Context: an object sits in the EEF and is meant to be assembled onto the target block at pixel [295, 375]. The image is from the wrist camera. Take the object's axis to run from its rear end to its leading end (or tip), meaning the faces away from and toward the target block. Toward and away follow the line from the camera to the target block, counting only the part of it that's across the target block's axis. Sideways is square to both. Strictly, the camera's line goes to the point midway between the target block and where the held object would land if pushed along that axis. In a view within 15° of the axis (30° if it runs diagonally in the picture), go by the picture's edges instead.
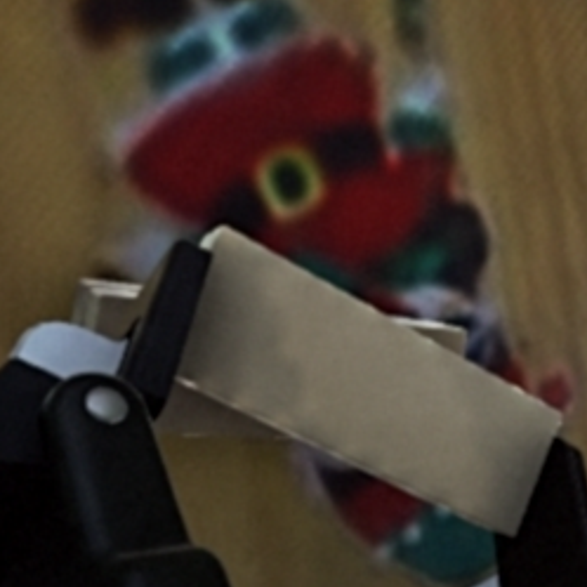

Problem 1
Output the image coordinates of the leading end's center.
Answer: (350, 387)

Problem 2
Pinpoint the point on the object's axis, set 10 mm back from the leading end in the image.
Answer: (369, 389)

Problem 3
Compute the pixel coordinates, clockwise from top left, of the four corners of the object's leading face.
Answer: (206, 234), (526, 409), (481, 526), (135, 360)

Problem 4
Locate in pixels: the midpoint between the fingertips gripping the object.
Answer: (367, 355)

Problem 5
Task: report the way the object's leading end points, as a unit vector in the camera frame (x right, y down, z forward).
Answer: [-0.44, 0.14, 0.89]

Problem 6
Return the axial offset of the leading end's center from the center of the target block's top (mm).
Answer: 7 mm

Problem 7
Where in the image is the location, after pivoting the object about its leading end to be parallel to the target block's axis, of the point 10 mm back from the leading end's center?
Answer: (372, 398)

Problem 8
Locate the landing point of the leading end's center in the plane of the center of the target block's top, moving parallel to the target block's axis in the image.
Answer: (335, 380)

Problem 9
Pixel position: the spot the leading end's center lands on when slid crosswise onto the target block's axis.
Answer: (308, 382)

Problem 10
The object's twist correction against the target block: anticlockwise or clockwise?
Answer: The twist correction is anticlockwise.

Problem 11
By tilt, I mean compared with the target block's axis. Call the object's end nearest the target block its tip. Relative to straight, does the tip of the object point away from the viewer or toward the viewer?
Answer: away

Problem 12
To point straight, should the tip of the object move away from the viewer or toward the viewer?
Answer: toward

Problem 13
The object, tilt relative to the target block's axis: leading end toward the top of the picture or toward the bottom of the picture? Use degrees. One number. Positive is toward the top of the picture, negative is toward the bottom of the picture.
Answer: -7

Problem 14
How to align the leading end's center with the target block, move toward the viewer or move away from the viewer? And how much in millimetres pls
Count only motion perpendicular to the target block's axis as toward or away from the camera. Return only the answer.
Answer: Toward, 8 mm
